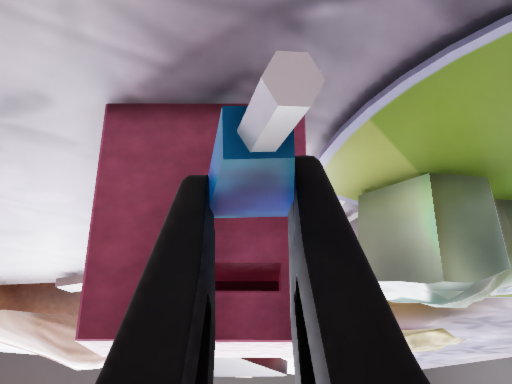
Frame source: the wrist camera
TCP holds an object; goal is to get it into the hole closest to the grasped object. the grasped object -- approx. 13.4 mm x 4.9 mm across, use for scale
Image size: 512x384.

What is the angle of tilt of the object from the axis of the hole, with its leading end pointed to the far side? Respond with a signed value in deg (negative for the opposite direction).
14
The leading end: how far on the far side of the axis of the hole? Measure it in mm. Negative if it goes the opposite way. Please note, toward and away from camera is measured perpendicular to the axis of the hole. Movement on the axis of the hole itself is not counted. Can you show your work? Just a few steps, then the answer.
Leading end at (249, 202), hole at (245, 276)
Gap along the axis ≈ 30.5 mm
Pushed straight in, it lands at (252, 260)
Its miss has a component of 15.4 px to the far side
Scale that way ≈ 4.78 px/mm
Offset = 15.4 / 4.78 = 3.2 mm
Answer: 3.2
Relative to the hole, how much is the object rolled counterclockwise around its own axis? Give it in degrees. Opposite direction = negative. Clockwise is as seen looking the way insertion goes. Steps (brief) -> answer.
Across its leading end, its midline runs from (205, 202) to (292, 202)
Matched to the hole, that would run from (205, 201) to (292, 203)
So it's rolled about 1° counterclockwise
Answer: 1
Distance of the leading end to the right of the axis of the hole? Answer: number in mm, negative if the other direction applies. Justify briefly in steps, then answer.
Leading end at (249, 202), hole at (245, 276)
Gap along the axis ≈ 30.5 mm
Pushed straight in, it lands at (252, 260)
Its miss has a component of 7.9 px right
Scale that way ≈ 4.94 px/mm
Offset = 7.9 / 4.94 = 1.6 mm
Answer: 1.6
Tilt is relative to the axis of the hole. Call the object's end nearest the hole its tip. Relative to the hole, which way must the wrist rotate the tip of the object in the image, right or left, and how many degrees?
Right, 2 degrees
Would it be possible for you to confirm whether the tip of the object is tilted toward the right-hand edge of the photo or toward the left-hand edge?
It is tilted toward the left-hand edge.
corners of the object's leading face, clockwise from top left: (205, 187), (291, 186), (292, 217), (205, 218)
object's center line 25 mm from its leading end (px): (256, 167)
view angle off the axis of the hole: 16 deg
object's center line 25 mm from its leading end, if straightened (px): (244, 118)
